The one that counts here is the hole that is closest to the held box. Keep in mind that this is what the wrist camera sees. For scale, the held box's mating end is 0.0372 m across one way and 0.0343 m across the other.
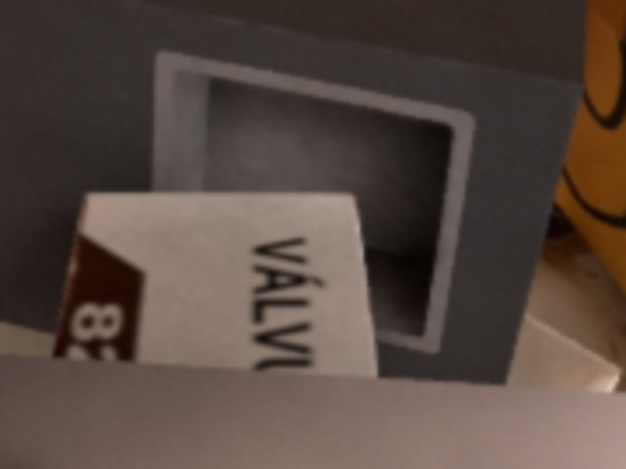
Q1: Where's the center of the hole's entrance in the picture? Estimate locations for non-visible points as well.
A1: (303, 209)
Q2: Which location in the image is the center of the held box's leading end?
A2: (228, 291)
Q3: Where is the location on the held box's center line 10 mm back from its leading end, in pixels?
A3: (226, 340)
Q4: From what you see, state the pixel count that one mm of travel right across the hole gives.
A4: 6.8
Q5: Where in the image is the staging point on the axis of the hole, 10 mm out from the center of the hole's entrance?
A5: (288, 249)
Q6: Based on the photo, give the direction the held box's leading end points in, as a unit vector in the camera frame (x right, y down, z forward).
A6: [-0.01, -0.53, 0.85]
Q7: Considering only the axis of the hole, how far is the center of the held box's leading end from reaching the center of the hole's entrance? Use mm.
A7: 16.0 mm
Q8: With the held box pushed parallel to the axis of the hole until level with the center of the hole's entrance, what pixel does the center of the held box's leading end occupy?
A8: (257, 226)
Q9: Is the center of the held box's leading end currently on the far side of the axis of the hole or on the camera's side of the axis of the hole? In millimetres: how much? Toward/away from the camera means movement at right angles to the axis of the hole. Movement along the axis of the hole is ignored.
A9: 6.3 mm to the far side
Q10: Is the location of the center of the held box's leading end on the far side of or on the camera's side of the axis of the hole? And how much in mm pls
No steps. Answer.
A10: 6.3 mm to the far side
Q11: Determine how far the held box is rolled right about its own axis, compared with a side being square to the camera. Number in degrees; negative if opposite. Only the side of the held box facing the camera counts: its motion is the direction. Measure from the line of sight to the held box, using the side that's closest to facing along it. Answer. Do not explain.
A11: -3
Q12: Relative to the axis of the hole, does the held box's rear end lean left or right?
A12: Right
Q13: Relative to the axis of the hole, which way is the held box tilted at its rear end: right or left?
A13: Right
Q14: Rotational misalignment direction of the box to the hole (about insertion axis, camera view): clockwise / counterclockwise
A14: counterclockwise
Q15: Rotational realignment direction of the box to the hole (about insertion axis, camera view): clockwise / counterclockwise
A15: clockwise
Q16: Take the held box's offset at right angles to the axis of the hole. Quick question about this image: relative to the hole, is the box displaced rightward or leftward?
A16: It's displaced leftward.
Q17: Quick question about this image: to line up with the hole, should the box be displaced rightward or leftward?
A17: It should be displaced rightward.
